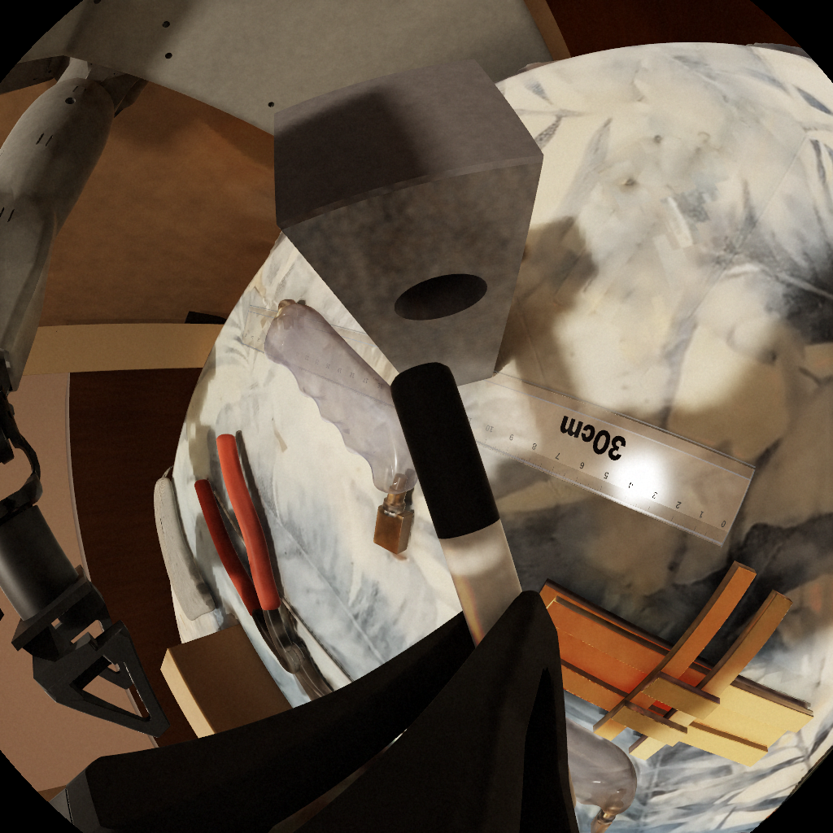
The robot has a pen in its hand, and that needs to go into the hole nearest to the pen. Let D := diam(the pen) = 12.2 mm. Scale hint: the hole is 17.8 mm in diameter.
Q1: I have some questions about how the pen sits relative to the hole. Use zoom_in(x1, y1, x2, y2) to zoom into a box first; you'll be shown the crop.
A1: zoom_in(220, 250, 620, 650)
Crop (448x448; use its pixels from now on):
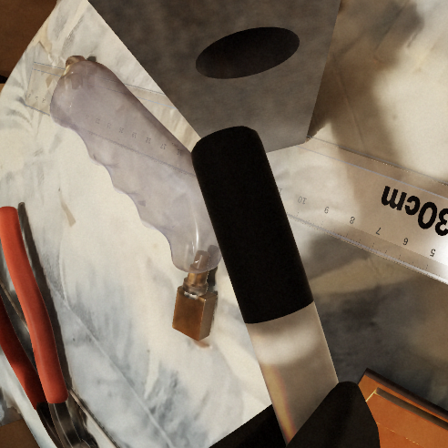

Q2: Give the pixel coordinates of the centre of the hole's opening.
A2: (248,55)

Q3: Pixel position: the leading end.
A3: (221,137)

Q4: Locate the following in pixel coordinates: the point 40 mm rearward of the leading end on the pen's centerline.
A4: (295,362)

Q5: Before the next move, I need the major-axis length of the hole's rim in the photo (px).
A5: 107 px

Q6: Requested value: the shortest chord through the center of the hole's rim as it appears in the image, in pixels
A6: 45 px

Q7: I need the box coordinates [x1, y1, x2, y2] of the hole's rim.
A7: [195, 26, 299, 78]

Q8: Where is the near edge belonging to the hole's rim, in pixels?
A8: (244,29)

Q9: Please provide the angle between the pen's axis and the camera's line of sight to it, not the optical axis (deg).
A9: 75°

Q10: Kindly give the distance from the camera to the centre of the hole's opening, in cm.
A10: 7.0 cm

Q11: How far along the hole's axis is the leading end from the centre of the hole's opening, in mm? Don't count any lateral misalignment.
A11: 11.5 mm

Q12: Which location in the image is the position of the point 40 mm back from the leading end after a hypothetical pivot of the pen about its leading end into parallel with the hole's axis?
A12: (276,367)

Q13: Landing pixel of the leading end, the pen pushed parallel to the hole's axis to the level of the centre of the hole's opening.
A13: (207,76)

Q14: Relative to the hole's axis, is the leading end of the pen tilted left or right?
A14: left

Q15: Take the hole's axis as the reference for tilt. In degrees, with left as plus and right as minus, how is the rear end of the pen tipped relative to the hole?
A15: -5°

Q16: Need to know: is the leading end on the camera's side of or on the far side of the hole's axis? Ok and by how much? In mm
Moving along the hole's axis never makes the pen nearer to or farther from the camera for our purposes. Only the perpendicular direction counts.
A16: far side, 4.5 mm

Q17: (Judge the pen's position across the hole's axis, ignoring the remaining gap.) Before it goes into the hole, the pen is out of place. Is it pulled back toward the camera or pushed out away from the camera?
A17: Pushed out
